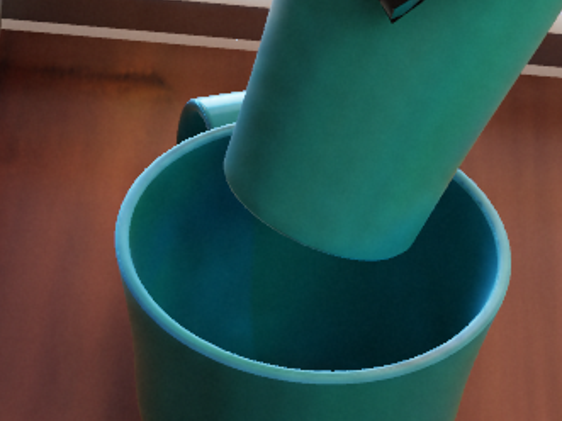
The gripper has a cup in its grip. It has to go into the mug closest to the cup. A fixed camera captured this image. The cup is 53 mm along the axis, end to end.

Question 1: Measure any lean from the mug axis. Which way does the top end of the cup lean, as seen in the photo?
Right
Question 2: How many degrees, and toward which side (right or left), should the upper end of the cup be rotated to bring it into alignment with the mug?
16° to the left
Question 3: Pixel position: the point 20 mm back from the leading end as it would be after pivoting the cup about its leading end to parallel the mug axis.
(330, 93)
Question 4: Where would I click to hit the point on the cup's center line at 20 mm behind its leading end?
(370, 87)
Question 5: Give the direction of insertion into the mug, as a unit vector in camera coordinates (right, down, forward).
[-0.12, 0.83, 0.55]
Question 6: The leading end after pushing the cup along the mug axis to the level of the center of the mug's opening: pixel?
(313, 238)
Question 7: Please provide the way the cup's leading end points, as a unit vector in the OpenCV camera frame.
[-0.39, 0.86, 0.33]
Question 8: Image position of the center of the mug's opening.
(315, 237)
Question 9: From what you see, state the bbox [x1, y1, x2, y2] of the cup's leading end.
[221, 144, 412, 264]
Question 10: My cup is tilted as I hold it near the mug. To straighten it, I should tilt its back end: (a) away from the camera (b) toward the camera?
b
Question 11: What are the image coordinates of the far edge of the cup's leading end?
(317, 155)
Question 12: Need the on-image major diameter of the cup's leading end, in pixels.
206
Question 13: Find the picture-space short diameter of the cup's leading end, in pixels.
91
